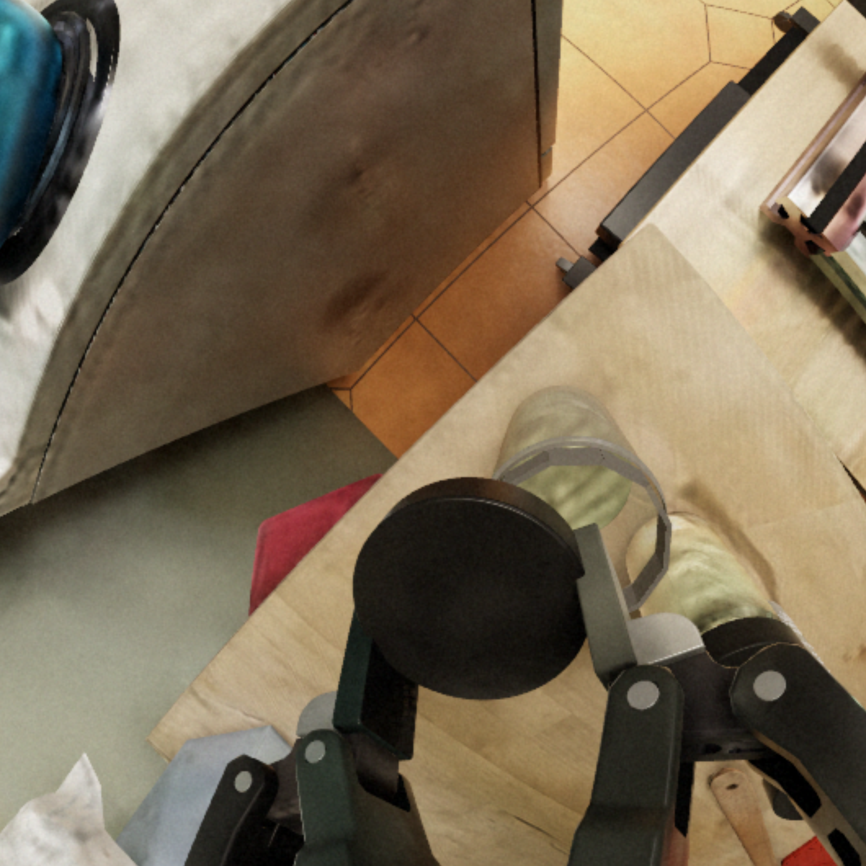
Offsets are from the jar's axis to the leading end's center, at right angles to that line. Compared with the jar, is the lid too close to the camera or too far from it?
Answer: Too far

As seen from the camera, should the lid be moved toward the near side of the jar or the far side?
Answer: near

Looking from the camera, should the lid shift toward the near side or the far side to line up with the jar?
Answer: Near side

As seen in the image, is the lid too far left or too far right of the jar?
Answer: Too far left
